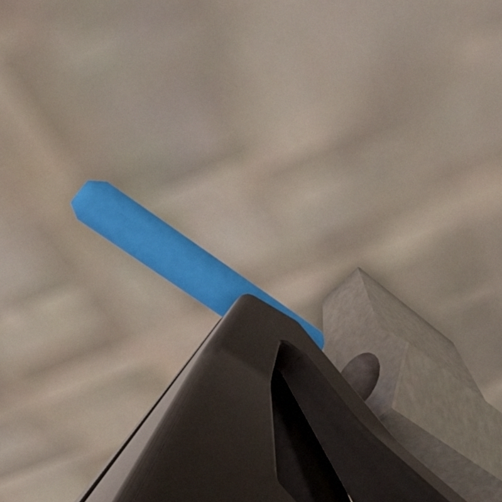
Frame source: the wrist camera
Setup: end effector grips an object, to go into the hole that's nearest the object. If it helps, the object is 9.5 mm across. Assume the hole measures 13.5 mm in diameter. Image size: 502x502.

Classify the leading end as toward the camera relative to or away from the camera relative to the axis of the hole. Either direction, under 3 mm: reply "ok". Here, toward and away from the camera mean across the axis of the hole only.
away
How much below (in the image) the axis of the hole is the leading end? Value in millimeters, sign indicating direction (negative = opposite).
0
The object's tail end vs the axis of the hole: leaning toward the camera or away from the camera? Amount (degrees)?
away, 0.2°
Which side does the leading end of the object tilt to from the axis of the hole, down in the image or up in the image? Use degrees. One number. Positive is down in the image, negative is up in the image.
0.7
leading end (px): (311, 351)
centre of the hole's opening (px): (356, 380)
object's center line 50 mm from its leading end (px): (111, 213)
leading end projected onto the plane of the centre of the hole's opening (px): (338, 369)
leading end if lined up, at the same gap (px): (327, 361)
